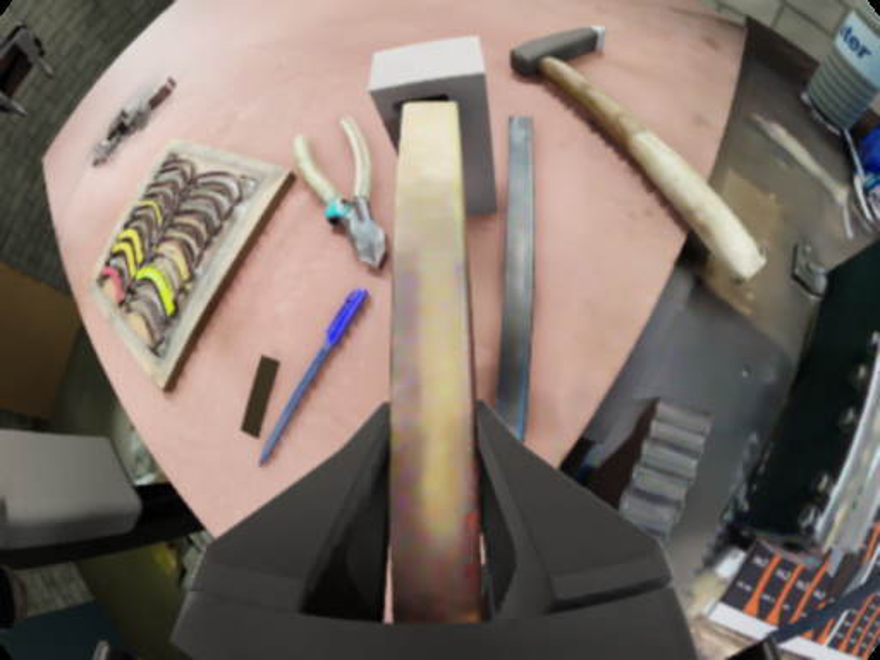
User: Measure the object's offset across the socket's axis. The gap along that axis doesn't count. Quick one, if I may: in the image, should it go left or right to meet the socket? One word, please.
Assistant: left

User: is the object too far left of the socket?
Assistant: no

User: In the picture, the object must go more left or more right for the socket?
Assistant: More left

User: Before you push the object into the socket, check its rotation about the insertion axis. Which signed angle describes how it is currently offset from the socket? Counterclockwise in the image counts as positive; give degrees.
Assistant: -10°

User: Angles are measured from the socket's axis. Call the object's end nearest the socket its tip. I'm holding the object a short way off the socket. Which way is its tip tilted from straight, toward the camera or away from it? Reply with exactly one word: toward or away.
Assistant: away

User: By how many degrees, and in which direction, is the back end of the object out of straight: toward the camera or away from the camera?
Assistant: 6°, toward the camera

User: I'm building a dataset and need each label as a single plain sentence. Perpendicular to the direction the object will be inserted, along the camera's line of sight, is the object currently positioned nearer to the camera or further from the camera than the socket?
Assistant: It is positioned nearer to the camera.

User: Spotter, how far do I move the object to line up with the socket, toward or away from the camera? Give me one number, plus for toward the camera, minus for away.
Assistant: -4.0 mm

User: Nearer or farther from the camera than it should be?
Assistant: nearer
